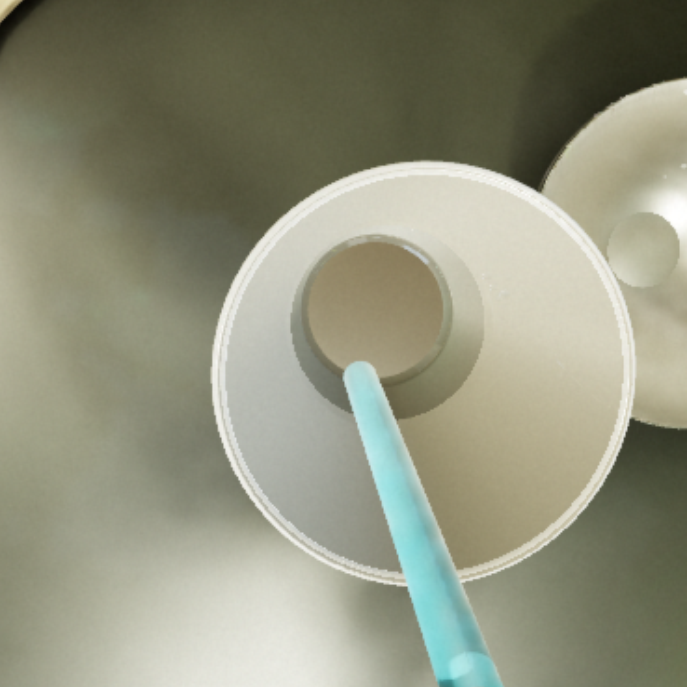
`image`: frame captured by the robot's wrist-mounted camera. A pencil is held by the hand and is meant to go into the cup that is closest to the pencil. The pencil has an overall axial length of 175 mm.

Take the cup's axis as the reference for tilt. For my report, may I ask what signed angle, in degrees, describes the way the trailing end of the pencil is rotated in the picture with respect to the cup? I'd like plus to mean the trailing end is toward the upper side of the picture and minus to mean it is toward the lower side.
-10°
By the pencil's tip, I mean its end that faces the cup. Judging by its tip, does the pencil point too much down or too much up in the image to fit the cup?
up
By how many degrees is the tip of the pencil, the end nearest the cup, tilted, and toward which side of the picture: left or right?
3° to the left
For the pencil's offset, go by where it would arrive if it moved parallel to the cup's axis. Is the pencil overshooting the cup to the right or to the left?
left
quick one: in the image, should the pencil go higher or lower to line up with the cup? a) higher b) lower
b
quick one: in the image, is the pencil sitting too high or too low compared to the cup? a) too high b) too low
a
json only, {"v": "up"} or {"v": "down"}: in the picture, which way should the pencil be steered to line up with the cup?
{"v": "down"}
